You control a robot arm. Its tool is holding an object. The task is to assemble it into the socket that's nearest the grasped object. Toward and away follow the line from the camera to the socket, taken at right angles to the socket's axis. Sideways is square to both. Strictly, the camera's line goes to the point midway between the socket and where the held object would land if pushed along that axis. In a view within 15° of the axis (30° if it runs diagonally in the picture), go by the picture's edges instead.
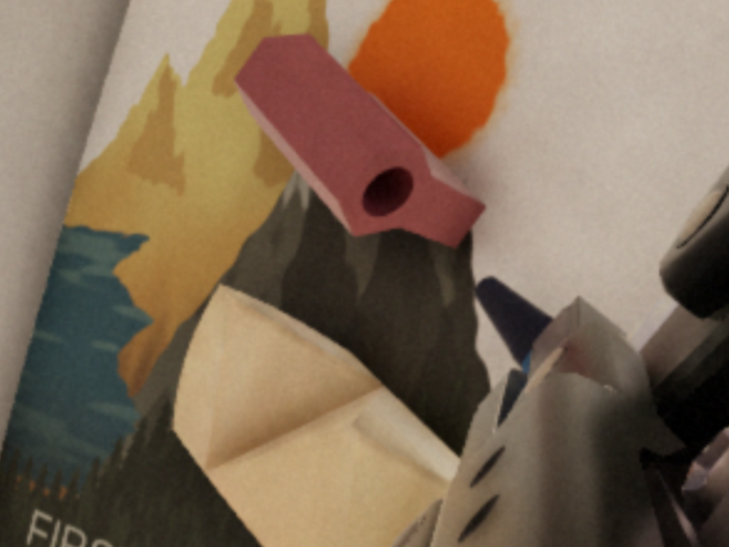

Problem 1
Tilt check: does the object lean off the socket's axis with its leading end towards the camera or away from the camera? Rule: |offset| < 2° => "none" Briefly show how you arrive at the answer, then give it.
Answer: Leading end at [483, 284]
10 mm back along its center line: [532, 336]
If it were straight, that would be at [530, 334]
The difference has a component of 3.6 px away from the camera
At about 4.26 px/mm, that's 3.6 / 4.26 = 0.8 mm
Its tail end leans asin(0.8 / 10) = 5° that way, so its leading end points towards the camera
Final answer: towards
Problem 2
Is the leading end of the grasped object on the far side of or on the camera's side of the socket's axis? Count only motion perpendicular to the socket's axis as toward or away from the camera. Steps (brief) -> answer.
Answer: Leading end at [483, 284], socket at [388, 192]
Gap along the axis ≈ 28.6 mm
Pushed straight in, it lands at [367, 162]
Its miss has a component of 36.5 px towards the camera
Scale that way ≈ 4.64 px/mm
Offset = 36.5 / 4.64 = 7.9 mm
Final answer: camera's side
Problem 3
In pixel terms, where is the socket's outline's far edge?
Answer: [401, 206]
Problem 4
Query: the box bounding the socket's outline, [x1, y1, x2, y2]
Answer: [362, 167, 413, 216]
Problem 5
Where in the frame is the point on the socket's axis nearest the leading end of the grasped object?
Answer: [502, 313]
